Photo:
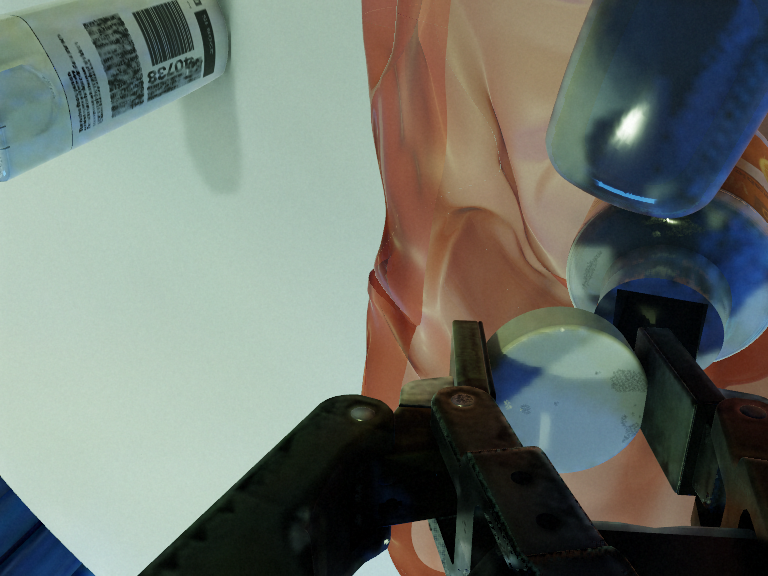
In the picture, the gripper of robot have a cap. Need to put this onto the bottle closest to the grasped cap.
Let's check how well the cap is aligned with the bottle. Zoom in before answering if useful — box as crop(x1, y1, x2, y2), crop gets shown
crop(350, 140, 760, 550)
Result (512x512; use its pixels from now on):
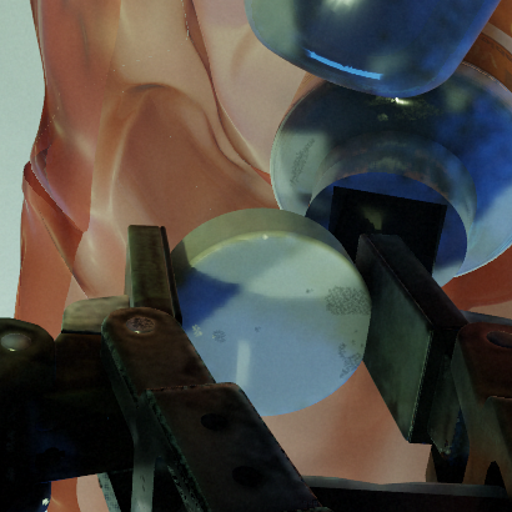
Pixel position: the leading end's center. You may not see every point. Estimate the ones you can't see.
(254, 299)
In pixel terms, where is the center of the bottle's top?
(381, 238)
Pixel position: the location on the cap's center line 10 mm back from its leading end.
(264, 326)
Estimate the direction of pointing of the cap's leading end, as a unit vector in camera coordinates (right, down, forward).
[0.06, -0.36, 0.93]
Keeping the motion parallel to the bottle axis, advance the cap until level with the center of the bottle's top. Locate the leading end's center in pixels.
(278, 240)
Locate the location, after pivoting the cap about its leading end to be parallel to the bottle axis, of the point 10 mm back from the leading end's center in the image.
(241, 332)
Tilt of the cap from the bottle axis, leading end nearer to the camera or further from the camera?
Further
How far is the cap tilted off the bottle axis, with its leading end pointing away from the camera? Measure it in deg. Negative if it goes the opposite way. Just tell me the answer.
15.8
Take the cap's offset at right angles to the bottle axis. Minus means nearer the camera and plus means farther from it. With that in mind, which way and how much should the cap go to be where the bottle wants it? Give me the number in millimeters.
-8 mm
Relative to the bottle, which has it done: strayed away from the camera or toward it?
away
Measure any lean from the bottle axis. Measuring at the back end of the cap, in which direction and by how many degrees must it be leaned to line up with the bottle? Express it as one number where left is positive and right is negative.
+20.5°
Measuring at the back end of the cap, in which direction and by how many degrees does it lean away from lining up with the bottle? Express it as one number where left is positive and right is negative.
-20.5°
